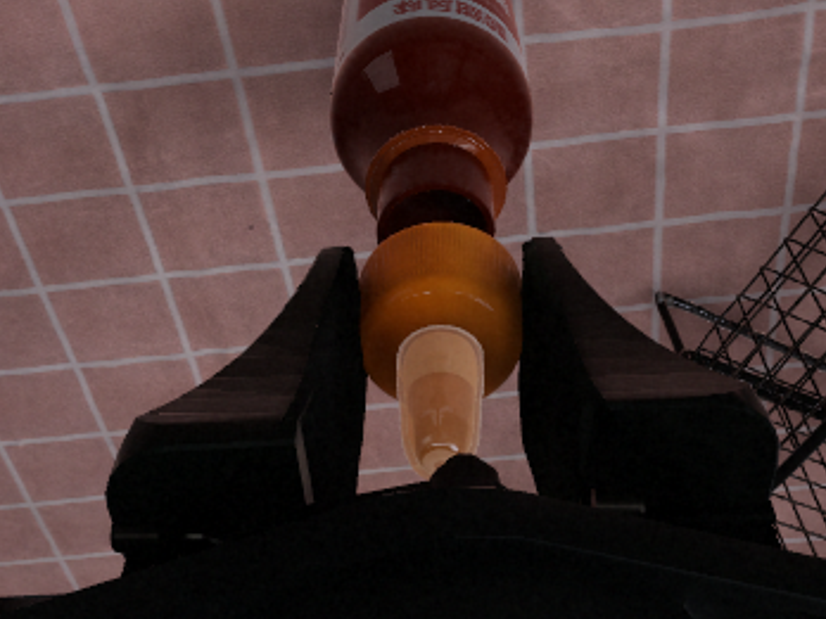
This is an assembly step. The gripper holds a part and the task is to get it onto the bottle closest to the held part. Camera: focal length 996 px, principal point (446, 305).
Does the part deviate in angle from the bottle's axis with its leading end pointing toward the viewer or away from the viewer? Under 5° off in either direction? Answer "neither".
neither
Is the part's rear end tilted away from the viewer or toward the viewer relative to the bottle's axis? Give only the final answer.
Toward
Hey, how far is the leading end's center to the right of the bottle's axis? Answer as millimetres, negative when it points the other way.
0.4
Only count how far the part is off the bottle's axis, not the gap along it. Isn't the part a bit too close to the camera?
No
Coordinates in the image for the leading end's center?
(440, 291)
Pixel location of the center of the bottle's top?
(435, 234)
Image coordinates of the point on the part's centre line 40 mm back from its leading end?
(445, 428)
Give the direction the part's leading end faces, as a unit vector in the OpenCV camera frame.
[-0.03, -0.57, 0.82]
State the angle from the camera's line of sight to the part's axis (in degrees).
34°
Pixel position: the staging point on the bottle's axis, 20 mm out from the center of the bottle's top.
(437, 292)
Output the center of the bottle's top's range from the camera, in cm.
20.7 cm
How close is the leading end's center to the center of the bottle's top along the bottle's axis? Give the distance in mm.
15.9 mm
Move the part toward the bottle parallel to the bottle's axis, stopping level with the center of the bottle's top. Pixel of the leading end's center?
(438, 246)
